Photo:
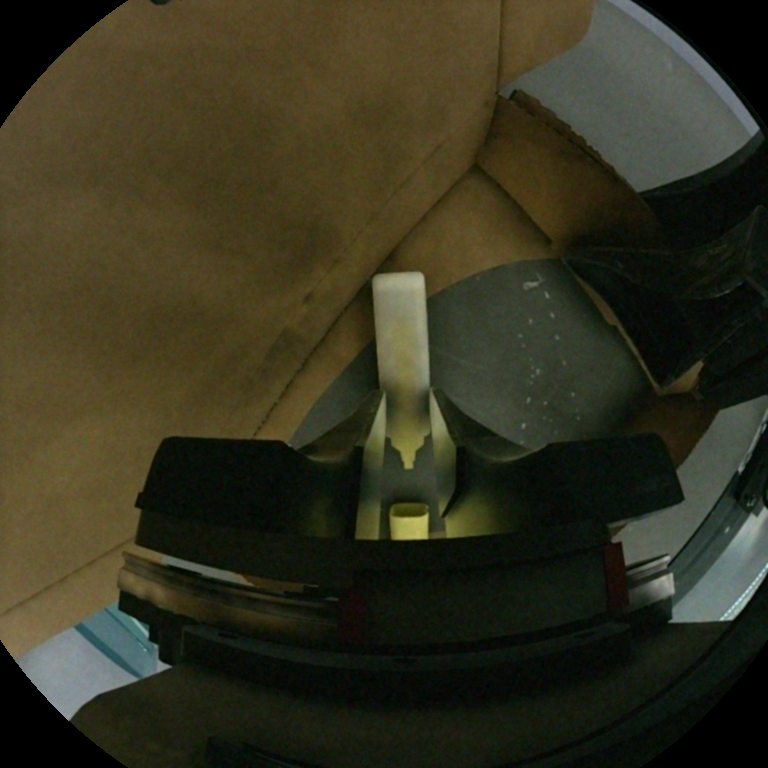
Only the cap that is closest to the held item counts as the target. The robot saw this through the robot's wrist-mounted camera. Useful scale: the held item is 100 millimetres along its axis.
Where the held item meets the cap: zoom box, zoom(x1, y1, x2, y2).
zoom(330, 390, 490, 550)
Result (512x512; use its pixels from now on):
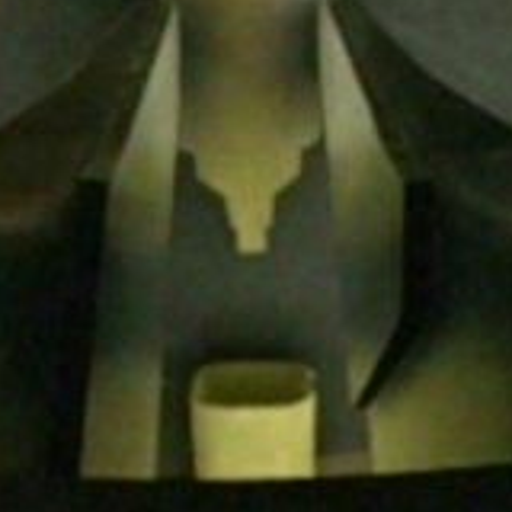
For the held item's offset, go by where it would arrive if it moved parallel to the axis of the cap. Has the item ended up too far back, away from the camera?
No
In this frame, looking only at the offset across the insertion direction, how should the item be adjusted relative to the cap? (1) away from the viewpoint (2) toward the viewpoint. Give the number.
1
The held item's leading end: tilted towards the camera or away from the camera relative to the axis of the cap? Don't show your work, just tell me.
Away
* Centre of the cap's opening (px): (252, 383)
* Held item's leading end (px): (251, 249)
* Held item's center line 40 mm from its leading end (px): (241, 30)
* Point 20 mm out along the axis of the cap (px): (250, 297)
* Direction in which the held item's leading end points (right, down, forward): [0.07, 0.94, 0.33]
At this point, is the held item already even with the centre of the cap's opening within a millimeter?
No
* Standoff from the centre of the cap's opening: 35.2 mm
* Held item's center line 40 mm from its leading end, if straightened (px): (244, 22)
